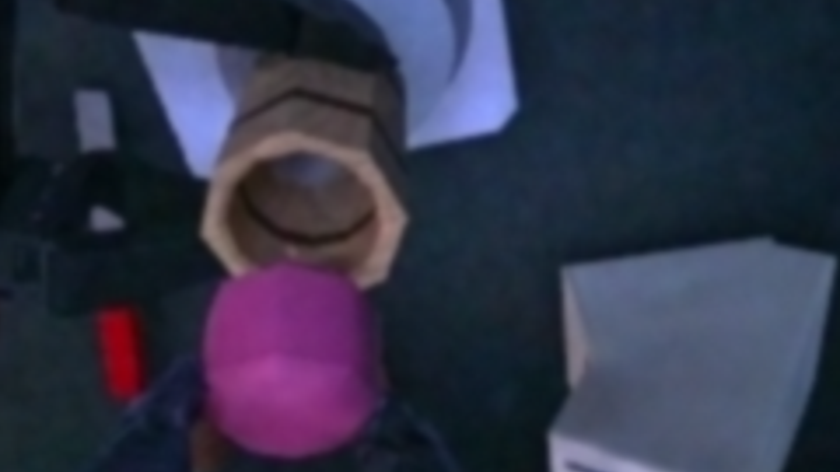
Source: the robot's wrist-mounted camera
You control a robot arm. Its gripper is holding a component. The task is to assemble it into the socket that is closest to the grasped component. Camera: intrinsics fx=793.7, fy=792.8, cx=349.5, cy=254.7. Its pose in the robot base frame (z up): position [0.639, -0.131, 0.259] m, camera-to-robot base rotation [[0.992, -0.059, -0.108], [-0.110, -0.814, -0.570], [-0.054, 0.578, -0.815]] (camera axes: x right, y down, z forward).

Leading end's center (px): (295, 295)
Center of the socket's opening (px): (303, 225)
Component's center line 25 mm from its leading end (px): (286, 430)
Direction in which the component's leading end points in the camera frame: [0.01, -0.78, 0.63]
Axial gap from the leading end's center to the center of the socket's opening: 36.4 mm
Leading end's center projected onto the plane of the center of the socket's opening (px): (314, 187)

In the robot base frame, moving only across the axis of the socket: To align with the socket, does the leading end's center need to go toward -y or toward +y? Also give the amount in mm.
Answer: -y, 9.1 mm

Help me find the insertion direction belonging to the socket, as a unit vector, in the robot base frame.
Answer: [0.00, 0.00, -1.00]

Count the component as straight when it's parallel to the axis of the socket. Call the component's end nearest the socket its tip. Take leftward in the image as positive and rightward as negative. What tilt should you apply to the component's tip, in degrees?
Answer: -5°

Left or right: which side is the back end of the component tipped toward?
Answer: Right

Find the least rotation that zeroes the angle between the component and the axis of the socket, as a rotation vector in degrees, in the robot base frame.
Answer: [-16, -1, 0]

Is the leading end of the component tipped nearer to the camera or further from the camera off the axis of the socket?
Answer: Nearer

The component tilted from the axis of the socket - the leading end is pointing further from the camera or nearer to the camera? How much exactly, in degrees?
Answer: Nearer, 15°

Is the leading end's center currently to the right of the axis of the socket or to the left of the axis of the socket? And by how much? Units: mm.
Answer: Right, 0.9 mm

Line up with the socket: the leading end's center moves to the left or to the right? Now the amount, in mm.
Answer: Left, 0.9 mm

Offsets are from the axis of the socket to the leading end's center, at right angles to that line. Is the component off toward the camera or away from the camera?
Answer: toward the camera

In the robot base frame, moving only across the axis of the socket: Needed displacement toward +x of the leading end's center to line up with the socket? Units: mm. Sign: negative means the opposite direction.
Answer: -3.7
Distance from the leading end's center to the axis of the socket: 9.9 mm
